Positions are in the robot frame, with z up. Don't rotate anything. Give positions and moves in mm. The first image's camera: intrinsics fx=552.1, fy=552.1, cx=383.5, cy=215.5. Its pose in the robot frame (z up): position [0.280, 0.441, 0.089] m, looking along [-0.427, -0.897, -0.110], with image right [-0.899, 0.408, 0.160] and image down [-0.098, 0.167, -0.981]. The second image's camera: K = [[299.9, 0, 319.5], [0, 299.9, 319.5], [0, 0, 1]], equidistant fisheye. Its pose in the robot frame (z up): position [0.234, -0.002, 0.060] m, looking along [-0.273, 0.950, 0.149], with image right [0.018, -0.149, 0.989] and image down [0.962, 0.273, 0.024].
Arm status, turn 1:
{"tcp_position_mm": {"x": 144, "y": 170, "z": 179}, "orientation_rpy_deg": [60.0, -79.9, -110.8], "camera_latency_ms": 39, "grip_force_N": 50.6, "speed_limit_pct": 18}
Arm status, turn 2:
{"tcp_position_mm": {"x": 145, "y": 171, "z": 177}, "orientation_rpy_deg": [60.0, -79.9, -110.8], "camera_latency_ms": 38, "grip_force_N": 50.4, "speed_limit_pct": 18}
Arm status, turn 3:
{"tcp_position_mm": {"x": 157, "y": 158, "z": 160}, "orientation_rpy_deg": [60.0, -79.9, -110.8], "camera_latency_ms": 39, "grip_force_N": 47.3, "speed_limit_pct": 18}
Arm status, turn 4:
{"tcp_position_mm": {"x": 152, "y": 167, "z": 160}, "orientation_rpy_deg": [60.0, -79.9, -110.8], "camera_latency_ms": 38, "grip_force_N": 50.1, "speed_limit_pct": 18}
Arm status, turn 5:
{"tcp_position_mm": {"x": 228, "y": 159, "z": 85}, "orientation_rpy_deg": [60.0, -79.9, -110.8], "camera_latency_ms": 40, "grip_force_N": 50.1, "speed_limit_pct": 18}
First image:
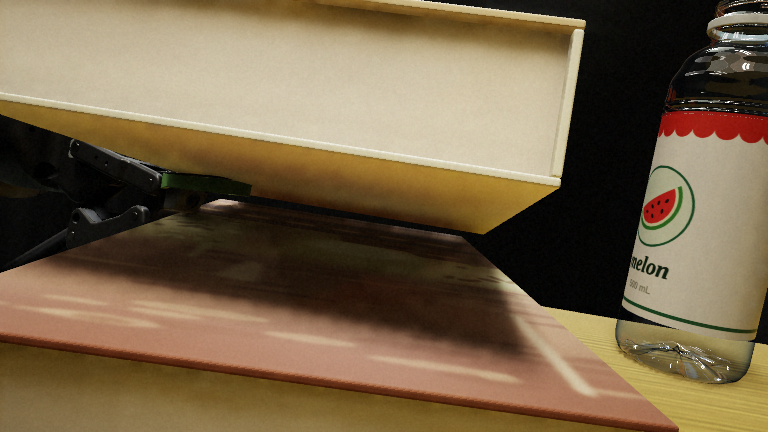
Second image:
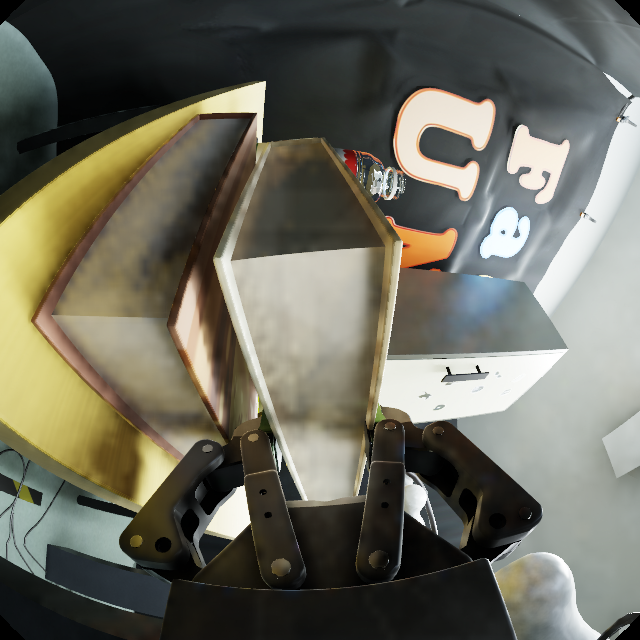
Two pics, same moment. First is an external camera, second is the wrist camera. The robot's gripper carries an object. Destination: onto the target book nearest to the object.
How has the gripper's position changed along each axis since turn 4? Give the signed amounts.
{"x": 76, "y": -8, "z": -75}
